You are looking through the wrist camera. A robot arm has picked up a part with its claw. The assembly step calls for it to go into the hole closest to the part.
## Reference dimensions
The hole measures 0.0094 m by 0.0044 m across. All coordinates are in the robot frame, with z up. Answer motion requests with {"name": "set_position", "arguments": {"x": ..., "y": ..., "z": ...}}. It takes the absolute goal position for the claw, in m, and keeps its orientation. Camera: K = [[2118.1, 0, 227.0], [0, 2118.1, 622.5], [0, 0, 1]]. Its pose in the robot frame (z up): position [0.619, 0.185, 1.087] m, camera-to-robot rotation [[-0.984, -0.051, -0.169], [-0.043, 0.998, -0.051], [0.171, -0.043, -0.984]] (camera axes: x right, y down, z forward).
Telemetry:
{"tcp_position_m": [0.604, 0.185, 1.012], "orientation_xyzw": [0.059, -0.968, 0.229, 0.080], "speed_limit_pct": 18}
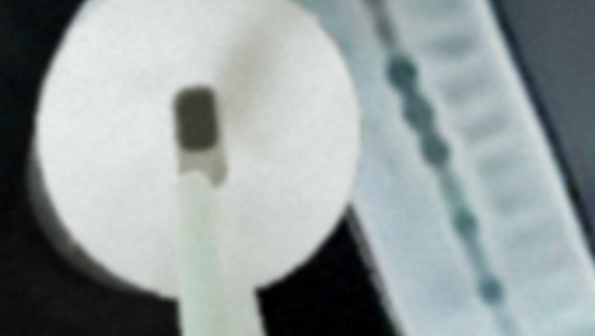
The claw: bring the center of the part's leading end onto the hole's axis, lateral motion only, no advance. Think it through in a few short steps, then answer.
Now at [0.604, 0.185, 1.012]
Move by [0.001, -0.003, 0.001]
x: 0.604 + 0.001 = 0.605
y: 0.185 - 0.003 = 0.182
z: 1.012 + 0.001 = 1.013
Answer: {"name": "set_position", "arguments": {"x": 0.605, "y": 0.182, "z": 1.013}}
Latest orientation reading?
[0.059, -0.968, 0.229, 0.080]
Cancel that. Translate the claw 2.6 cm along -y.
{"name": "set_position", "arguments": {"x": 0.604, "y": 0.159, "z": 1.012}}
